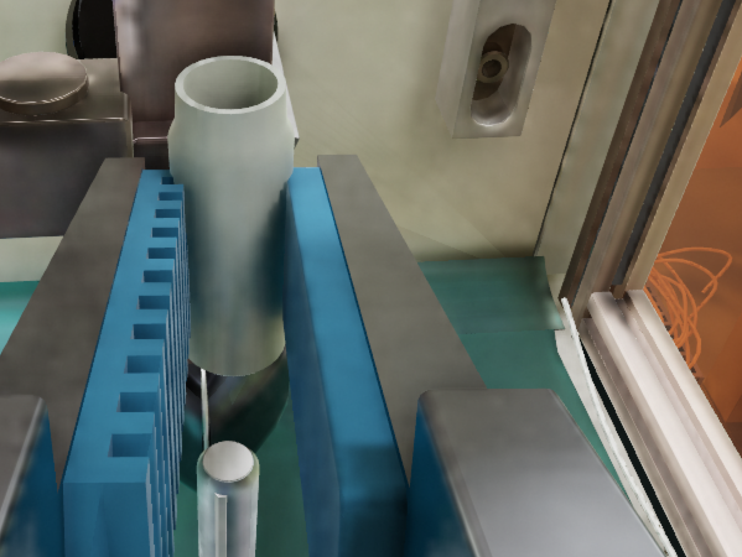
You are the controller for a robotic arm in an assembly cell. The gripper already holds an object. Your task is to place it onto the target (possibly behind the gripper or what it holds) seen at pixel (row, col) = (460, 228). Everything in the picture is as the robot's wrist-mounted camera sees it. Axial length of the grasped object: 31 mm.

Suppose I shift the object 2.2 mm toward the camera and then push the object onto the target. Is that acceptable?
Yes. It's already straight, so go ahead.
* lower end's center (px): [233, 340]
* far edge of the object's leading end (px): [233, 304]
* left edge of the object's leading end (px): [181, 340]
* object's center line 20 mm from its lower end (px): [231, 186]
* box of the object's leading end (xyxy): [181, 304, 285, 379]
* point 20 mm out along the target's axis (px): [229, 340]
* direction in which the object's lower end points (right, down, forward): [0.02, 0.71, 0.71]
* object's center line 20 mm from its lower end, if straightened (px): [235, 185]
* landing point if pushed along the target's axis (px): [231, 445]
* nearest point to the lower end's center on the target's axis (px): [229, 355]
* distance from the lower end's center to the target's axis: 2.3 mm
